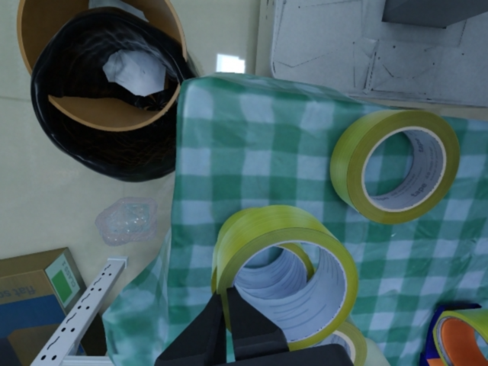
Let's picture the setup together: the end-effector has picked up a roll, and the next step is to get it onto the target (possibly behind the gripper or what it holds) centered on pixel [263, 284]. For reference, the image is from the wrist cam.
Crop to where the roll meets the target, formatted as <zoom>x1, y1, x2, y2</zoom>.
<zoom>160, 110, 410, 360</zoom>
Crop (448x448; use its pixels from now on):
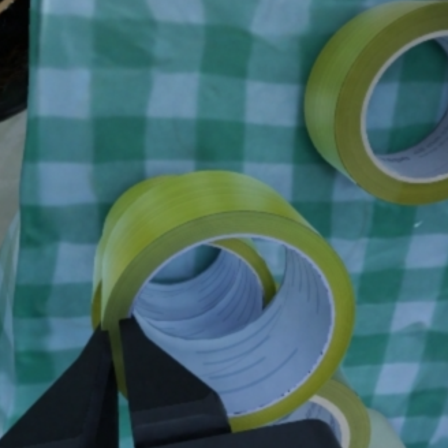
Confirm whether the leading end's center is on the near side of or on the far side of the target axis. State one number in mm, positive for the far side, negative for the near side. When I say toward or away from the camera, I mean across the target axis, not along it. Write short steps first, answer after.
Leading end at [206, 267], target at [185, 313]
Gap along the axis ≈ 7.6 mm
Pushed straight on, it lands at [202, 257]
Its miss has a component of 48.8 px to the near side
Scale that way ≈ 1.77 px/mm
Offset = 48.8 / 1.77 = 27.6 mm
Final answer: -27.6
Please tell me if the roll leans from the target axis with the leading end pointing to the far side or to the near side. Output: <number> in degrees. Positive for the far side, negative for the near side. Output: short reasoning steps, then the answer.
If it were straight, the roll would be seen about 37° from end-on
It's seen about 34° from end-on
Its back end leans 37 - 34 = 3° to the near side, so its leading end points to the far side
Final answer: 3
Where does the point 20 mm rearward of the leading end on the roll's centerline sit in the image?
[217, 294]
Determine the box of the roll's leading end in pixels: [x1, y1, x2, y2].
[102, 170, 305, 354]
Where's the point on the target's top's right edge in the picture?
[276, 287]
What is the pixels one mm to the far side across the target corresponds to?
1.7
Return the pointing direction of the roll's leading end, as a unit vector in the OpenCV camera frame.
[-0.10, -0.25, 0.96]
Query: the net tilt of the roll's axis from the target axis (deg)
3
